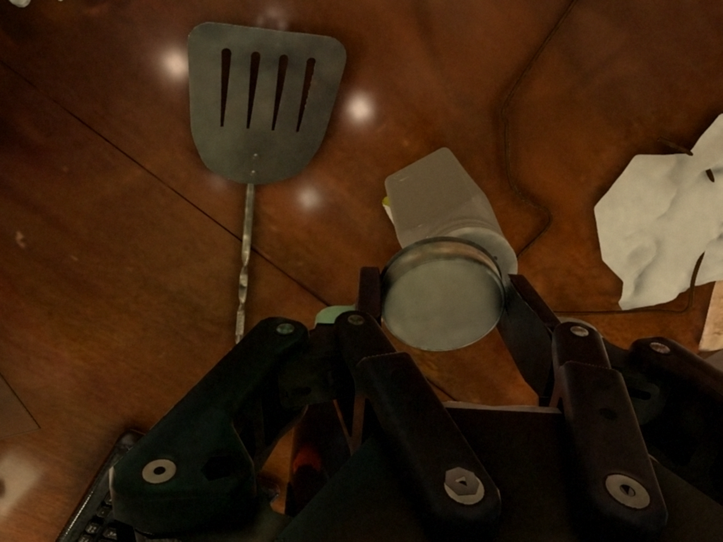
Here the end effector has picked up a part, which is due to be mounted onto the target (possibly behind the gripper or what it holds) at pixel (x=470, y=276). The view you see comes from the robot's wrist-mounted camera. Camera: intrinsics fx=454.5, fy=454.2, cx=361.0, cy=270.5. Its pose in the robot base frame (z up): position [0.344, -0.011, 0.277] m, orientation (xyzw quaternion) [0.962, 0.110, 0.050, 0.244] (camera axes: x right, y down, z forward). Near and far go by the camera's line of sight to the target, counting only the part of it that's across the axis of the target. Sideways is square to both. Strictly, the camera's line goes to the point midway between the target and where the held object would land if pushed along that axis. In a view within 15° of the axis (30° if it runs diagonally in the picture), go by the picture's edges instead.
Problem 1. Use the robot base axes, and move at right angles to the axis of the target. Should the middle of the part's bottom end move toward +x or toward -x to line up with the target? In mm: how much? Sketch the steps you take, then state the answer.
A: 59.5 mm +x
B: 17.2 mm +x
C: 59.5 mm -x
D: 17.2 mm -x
Move to the right ≈ 12.5 mm, along [0.77, 0.64, 0.00]
Move further from the camera ≈ 11.9 mm, along [0.64, -0.77, 0.00]
x: 12.5 × 0.77 + 11.9 × 0.64 = 17.2 mm
=> B
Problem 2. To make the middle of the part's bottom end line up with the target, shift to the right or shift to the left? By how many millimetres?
Right, 12.5 mm
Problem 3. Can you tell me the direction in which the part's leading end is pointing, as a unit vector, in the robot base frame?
[0.03, 0.14, -0.99]
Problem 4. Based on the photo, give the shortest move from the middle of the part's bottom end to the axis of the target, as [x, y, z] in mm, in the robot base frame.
[17.2, -1.3, 0.0]
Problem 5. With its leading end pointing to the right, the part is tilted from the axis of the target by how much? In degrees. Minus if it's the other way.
+7
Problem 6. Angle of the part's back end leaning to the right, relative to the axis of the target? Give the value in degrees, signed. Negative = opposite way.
-7
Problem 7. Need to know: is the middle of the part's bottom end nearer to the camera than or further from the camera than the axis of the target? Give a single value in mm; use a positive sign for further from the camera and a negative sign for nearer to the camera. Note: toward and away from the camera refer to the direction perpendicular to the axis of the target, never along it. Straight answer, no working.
-11.9
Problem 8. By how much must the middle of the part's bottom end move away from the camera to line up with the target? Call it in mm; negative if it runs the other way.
+11.9
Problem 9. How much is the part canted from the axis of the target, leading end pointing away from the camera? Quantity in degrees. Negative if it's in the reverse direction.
-5
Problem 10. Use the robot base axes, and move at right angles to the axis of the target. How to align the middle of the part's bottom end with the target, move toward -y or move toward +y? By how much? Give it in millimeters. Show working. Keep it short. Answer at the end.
Move to the right ≈ 12.5 mm, along [0.77, 0.64, 0.00]
Move further from the camera ≈ 11.9 mm, along [0.64, -0.77, 0.00]
y: 12.5 × 0.64 + 11.9 × -0.77 = -1.2 mm
=> -y, 1.2 mm
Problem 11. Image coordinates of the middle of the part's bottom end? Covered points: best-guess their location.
(438, 288)
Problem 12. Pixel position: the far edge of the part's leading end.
(459, 329)
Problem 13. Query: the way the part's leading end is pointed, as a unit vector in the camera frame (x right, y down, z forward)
[0.02, -0.59, 0.81]
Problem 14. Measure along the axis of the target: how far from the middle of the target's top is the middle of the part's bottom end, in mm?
17.2 mm
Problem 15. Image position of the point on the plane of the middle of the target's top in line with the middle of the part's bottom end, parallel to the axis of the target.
(430, 265)
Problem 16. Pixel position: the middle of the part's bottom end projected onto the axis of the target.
(481, 299)
